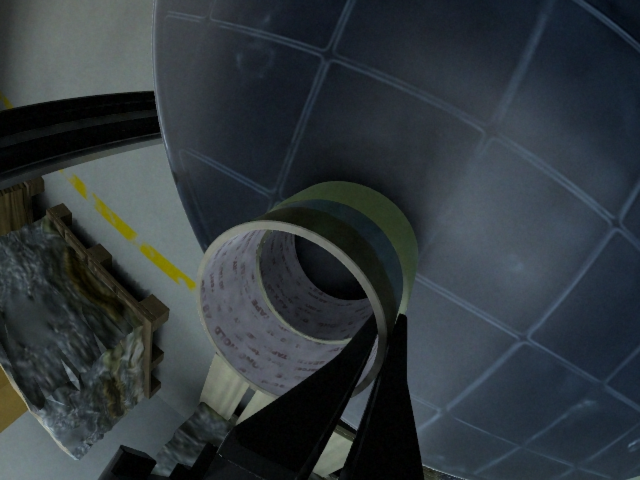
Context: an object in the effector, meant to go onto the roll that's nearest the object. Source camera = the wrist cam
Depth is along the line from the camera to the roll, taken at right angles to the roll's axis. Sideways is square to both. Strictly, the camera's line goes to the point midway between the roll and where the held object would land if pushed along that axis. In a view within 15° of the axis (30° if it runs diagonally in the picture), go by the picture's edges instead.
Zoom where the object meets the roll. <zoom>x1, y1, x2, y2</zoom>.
<zoom>220, 90, 580, 450</zoom>
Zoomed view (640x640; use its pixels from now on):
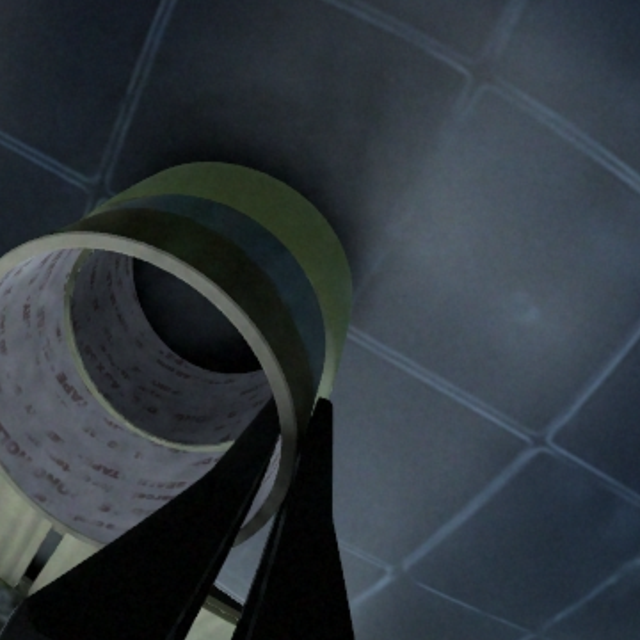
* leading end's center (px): (179, 338)
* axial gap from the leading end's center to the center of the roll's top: 5.3 mm
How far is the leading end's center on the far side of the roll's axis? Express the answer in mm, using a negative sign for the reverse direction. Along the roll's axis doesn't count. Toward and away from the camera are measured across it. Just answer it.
-8.1
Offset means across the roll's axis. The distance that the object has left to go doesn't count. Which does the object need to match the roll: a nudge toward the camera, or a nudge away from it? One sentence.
It needs a nudge away from the camera.
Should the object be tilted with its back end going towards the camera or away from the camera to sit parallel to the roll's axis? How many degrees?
away, 6°
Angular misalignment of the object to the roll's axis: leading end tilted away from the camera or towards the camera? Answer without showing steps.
away
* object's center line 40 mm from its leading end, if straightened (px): (118, 417)
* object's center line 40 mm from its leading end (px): (121, 402)
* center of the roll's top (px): (176, 349)
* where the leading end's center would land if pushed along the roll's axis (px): (186, 330)
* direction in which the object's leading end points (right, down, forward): [0.35, -0.27, 0.90]
